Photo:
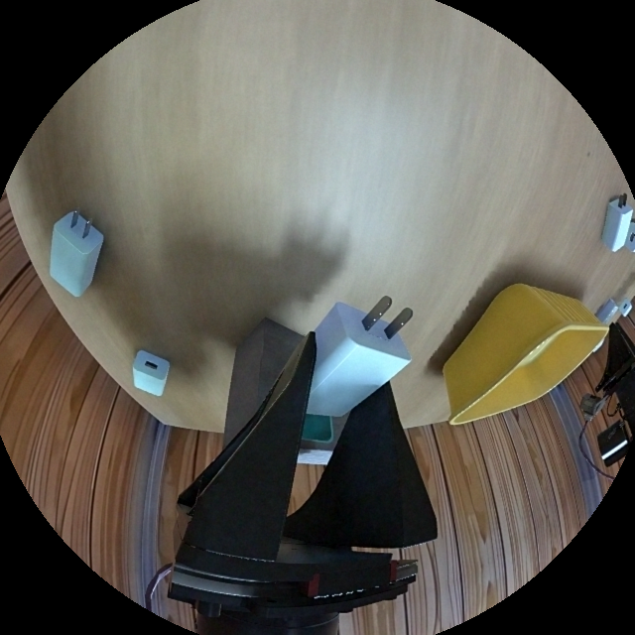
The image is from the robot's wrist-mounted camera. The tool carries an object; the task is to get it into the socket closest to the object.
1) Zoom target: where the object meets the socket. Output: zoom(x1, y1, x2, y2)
zoom(180, 250, 500, 570)
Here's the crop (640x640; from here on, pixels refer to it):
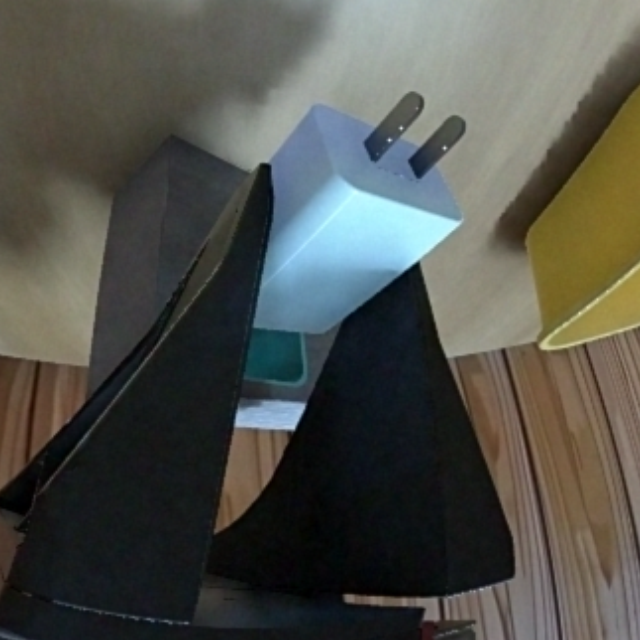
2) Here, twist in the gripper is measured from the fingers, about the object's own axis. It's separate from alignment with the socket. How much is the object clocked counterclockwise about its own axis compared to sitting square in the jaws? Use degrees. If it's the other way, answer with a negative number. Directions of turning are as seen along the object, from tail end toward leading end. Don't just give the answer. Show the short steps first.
Across its leading end, its midline runs from (259, 252) to (274, 330)
Square in the fingers, that would run from (267, 255) to (264, 328)
So it's rolled about 14° counterclockwise
=> 14
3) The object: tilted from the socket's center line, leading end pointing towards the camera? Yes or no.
No
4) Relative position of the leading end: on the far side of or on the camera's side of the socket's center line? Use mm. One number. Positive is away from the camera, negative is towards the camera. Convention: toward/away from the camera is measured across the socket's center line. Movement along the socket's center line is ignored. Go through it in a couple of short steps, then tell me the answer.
Leading end at (266, 289), socket at (251, 332)
Gap along the axis ≈ 25.4 mm
Pushed straight in, it lands at (208, 319)
Its miss has a component of 32.5 px towards the camera
Scale that way ≈ 2.52 px/mm
Offset = 32.5 / 2.52 = 12.9 mm
=> -12.9
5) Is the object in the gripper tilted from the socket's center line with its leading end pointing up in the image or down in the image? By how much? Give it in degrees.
10 degrees down
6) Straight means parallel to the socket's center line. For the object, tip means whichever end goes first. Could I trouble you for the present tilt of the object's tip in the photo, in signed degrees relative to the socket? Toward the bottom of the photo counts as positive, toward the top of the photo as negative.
+10°
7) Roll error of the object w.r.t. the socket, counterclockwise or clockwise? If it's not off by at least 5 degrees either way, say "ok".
ok
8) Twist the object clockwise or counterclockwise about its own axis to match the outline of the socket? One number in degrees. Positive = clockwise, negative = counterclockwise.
3
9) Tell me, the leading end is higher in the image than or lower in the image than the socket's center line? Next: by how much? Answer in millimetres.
8.8 mm higher
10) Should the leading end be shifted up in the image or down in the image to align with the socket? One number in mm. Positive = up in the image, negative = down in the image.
-8.8
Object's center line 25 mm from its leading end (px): (325, 232)
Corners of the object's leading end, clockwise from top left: (197, 238), (312, 262), (332, 335), (205, 322)
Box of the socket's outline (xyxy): [192, 272, 304, 384]
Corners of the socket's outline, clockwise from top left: (194, 272), (297, 304), (304, 384), (192, 366)
